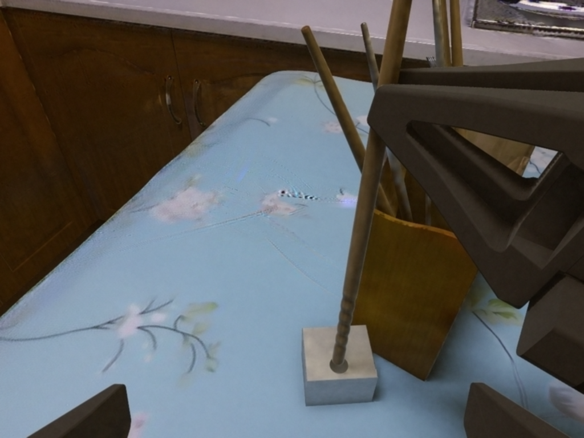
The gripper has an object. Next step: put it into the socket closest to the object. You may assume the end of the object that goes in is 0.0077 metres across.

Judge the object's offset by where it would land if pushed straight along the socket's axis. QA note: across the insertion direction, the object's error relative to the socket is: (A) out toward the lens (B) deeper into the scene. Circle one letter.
A
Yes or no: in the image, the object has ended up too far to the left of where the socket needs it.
Yes
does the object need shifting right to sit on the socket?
yes
